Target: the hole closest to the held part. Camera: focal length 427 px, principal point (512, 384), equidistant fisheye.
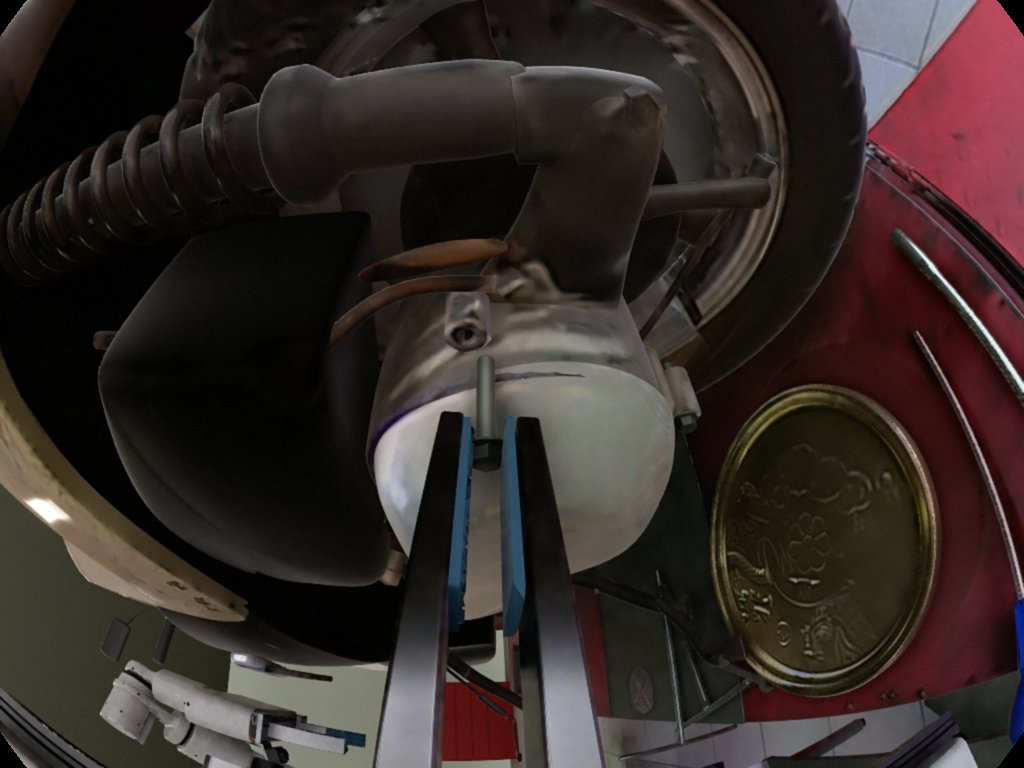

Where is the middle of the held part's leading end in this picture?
(485, 360)

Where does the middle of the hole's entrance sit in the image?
(465, 337)

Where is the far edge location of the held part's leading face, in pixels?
(485, 366)

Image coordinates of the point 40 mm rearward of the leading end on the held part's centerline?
(486, 465)

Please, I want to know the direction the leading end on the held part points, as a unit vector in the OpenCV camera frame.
[-0.04, -0.77, 0.64]

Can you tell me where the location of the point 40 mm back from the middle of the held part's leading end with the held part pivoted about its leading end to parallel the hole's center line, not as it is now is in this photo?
(487, 465)

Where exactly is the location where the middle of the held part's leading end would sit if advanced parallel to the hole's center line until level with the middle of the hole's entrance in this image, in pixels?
(485, 345)

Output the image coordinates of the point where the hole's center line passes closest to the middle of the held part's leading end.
(465, 351)

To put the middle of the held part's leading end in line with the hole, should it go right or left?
Left

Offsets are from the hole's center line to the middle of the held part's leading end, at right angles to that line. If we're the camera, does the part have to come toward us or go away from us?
toward us
